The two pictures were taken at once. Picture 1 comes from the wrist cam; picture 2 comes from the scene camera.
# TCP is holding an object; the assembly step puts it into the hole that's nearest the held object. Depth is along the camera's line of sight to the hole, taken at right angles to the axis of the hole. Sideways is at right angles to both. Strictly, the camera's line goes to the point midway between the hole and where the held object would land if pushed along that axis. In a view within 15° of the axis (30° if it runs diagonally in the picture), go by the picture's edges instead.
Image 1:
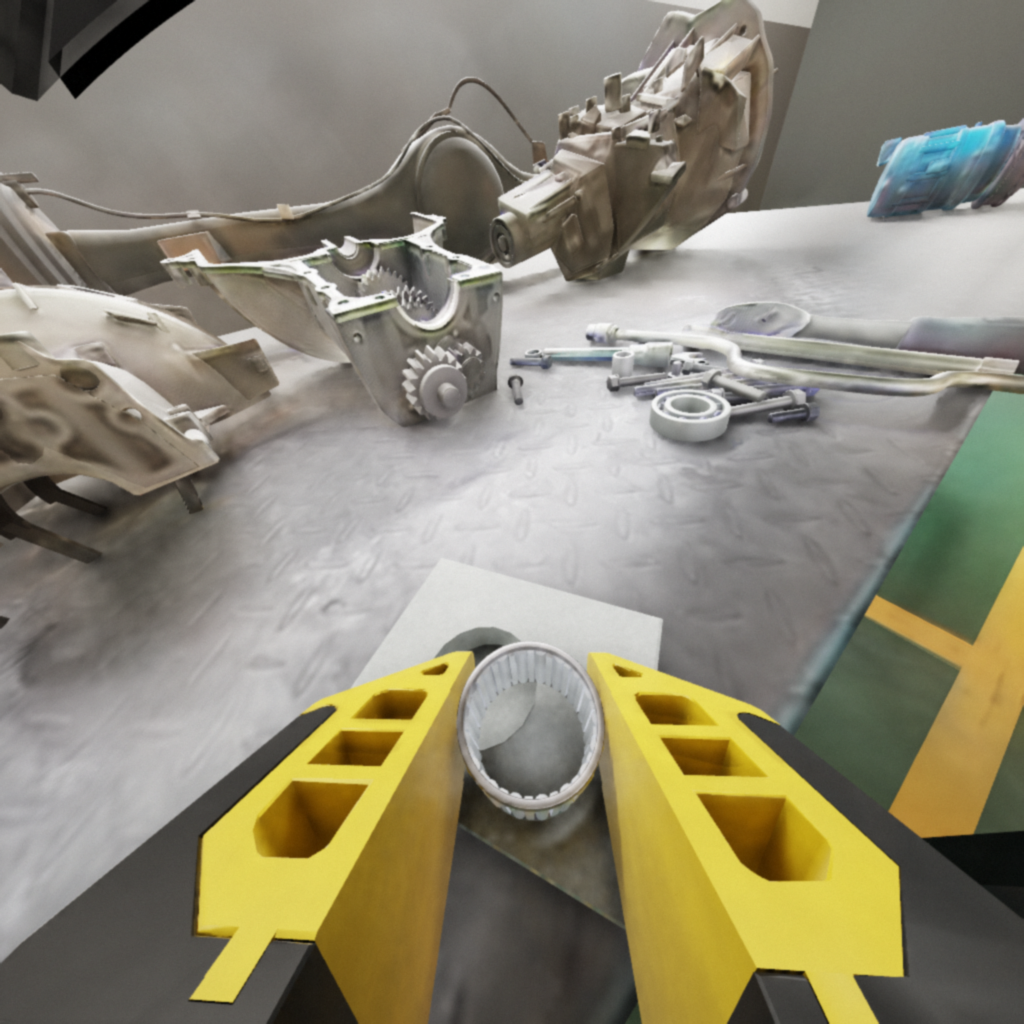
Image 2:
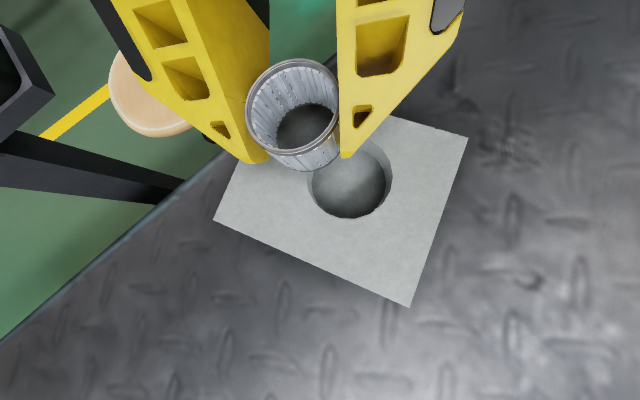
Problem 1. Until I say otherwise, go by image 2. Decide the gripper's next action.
Tilt the object's top 4.0° right, pivoting on its leading end. Shift the object 12 mm right and 20 mm towards the camera. Then guide it straight in.
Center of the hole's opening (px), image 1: (479, 680)
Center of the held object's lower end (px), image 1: (531, 739)
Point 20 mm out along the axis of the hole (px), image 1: (465, 653)
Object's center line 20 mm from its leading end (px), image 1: (529, 715)
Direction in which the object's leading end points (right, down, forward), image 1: [0.06, 0.74, 0.67]
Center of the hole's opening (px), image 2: (348, 176)
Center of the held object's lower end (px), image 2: (308, 136)
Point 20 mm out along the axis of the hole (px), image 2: (349, 160)
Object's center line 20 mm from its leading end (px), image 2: (292, 109)
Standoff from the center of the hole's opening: 5 mm
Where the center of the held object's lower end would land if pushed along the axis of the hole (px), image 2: (310, 140)
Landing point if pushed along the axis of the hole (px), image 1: (532, 743)
